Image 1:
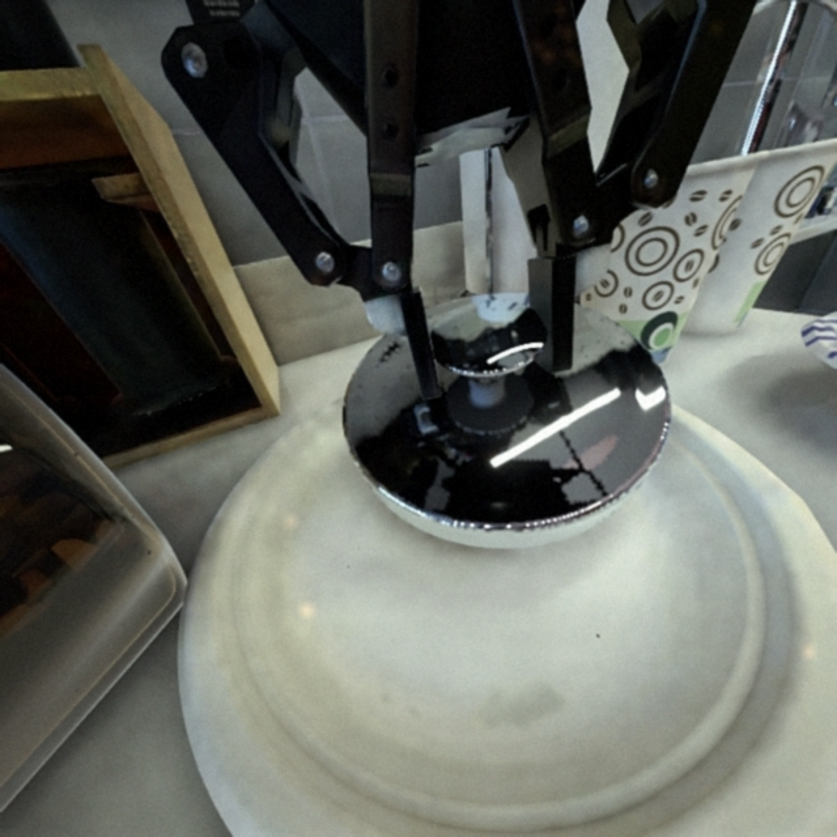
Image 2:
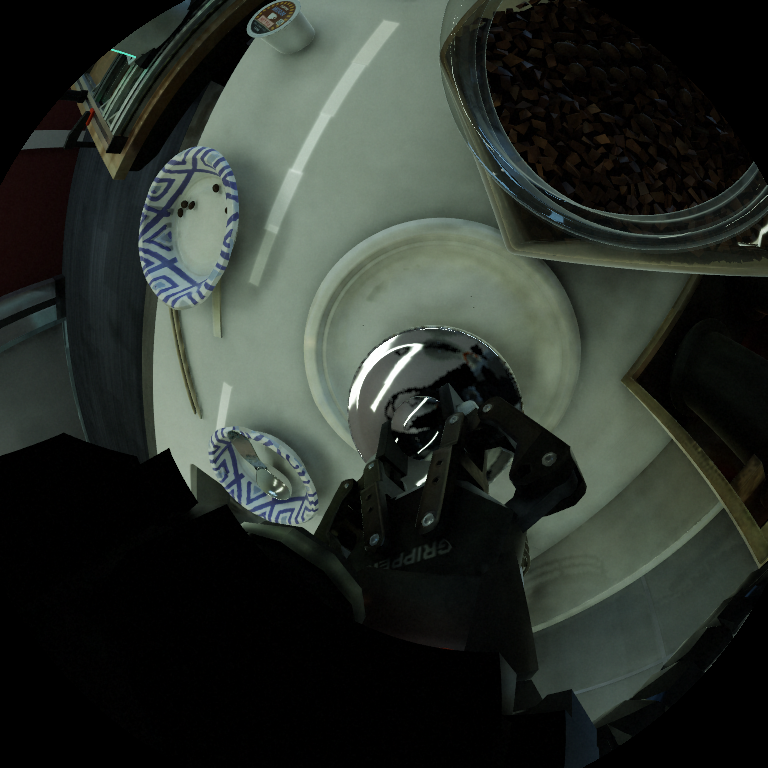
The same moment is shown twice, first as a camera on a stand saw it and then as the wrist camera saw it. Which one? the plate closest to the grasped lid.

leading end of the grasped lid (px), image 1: [487, 400]
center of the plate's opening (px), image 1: [457, 465]
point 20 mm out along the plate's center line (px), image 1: [453, 430]
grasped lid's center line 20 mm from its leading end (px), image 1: [486, 368]
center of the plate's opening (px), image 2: [441, 371]
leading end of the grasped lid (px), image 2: [434, 414]
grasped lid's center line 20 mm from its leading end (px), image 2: [428, 421]
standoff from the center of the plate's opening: 20 mm
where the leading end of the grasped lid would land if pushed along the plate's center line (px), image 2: [435, 401]
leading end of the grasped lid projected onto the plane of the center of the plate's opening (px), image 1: [488, 435]
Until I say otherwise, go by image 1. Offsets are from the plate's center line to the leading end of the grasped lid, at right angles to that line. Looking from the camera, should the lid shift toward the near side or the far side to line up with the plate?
Near side
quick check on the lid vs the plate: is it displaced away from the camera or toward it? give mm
away from the camera, 21 mm
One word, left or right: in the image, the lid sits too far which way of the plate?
right
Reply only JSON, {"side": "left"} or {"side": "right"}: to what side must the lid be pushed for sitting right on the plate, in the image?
{"side": "left"}
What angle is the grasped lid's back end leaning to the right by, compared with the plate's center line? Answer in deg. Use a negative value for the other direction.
-1
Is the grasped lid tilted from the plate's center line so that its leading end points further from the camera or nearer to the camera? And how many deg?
further, 18 deg
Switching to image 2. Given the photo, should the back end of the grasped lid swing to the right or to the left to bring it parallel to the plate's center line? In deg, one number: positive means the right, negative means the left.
9
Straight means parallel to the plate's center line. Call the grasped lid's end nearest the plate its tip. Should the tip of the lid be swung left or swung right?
It should be swung left.
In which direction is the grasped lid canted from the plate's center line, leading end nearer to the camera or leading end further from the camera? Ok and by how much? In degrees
further, 16 deg
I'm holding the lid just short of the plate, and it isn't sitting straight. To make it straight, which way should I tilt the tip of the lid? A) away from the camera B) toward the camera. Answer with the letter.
B
